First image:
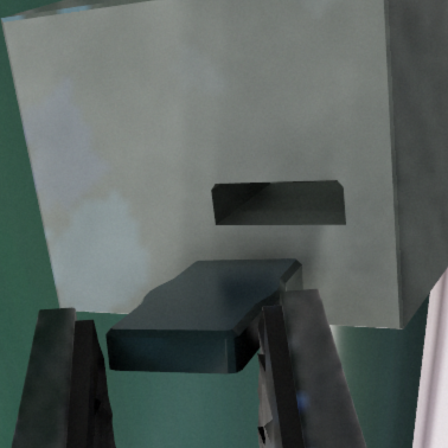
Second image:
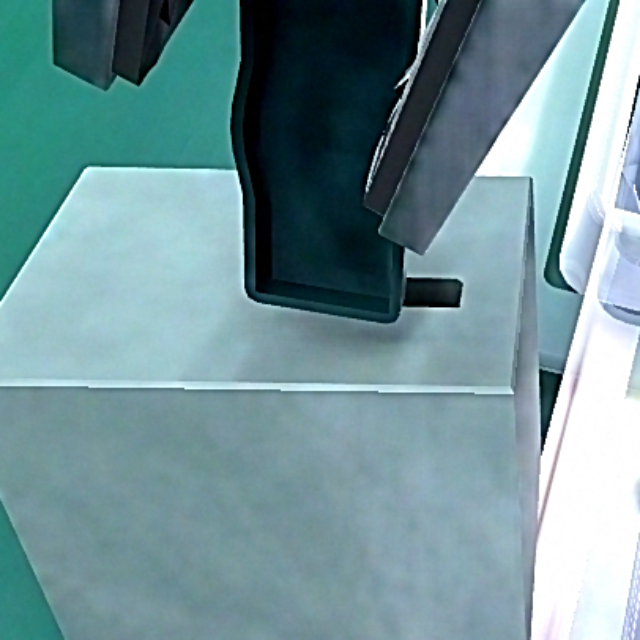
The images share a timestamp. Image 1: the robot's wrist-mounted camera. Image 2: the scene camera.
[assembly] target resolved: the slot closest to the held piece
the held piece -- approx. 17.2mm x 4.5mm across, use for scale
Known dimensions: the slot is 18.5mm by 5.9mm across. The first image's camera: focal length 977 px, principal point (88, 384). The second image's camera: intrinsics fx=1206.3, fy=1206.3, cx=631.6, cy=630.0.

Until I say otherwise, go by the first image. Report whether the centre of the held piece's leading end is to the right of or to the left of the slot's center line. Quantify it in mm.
Left, 1.5 mm

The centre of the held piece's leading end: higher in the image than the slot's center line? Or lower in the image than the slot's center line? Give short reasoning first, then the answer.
Leading end at (248, 274), slot at (276, 203)
Gap along the axis ≈ 3.8 mm
Pushed straight in, it lands at (259, 264)
Its miss has a component of 63.7 px toward the bottom of the picture
Scale that way ≈ 6.95 px/mm
Offset = 63.7 / 6.95 = 9.2 mm
Answer: Lower

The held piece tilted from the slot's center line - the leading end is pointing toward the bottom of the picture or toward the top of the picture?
Down

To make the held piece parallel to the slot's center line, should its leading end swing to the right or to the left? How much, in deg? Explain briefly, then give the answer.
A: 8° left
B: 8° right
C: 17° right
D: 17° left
Leading end at (248, 274)
30 mm back along its center line: (177, 343)
If it were straight, that would be at (141, 370)
The difference has a component of 33.1 px to the right
At about 8.32 px/mm, that's 33.1 / 8.32 = 4.0 mm
Its back end leans asin(4.0 / 30) = 8° that way, so its leading end points to the left
Answer: B
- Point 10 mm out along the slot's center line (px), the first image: (245, 228)
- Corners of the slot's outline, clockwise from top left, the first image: (210, 183), (342, 180), (346, 224), (215, 225)
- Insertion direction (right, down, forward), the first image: [0.52, -0.44, 0.73]
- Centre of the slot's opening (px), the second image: (375, 291)
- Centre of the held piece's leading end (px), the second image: (326, 303)
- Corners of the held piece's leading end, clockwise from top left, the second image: (254, 281), (404, 306), (399, 326), (244, 300)
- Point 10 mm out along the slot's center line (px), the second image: (363, 204)
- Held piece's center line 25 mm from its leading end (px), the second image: (334, 40)
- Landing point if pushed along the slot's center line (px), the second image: (332, 335)
